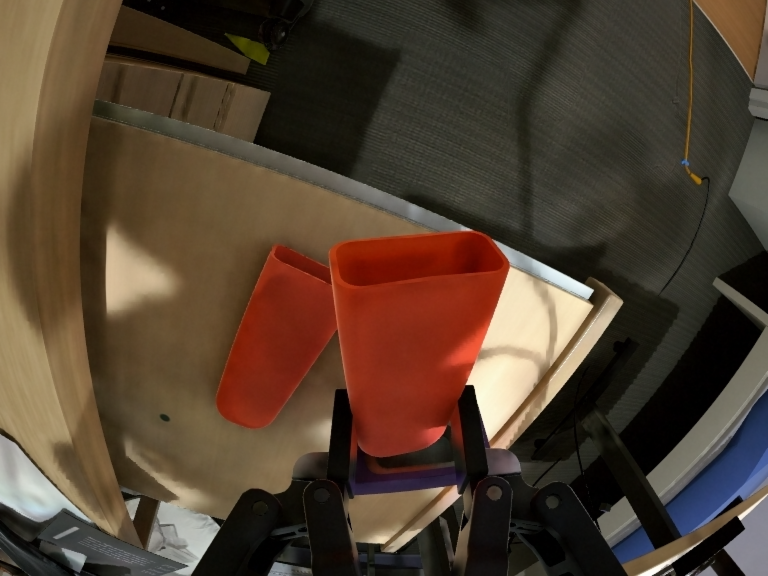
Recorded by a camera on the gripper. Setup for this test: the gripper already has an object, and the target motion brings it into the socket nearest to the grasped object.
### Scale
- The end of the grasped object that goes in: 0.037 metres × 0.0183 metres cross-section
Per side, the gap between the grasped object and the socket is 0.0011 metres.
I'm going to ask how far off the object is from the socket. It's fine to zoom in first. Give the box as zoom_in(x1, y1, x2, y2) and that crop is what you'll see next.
zoom_in(170, 210, 520, 560)
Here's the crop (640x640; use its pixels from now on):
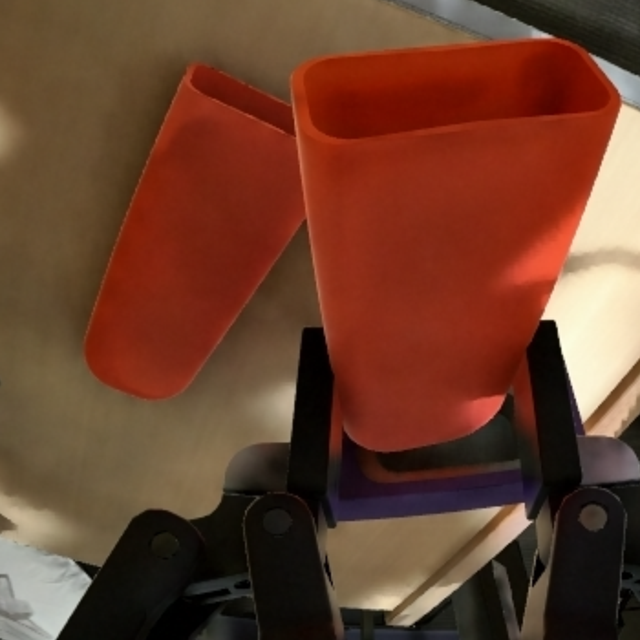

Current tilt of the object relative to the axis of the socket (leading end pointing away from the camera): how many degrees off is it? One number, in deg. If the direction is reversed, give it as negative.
-0.6

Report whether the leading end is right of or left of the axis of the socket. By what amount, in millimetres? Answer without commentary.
left, 9.3 mm

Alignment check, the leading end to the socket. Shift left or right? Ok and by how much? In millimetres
right, 9.3 mm

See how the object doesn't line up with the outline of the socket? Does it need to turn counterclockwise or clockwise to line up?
clockwise

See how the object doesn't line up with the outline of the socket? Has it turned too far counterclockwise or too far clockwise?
counterclockwise

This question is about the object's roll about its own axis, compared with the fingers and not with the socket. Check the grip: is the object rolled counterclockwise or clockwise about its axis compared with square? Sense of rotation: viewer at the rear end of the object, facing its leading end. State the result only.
counterclockwise
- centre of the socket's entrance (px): (450, 431)
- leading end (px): (415, 421)
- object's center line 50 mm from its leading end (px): (430, 310)
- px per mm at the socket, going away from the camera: 3.5
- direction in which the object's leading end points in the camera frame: [-0.03, 0.76, 0.65]
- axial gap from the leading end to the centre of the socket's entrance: 2.9 mm
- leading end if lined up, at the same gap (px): (451, 426)
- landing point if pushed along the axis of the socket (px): (414, 426)
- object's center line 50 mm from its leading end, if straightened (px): (433, 313)
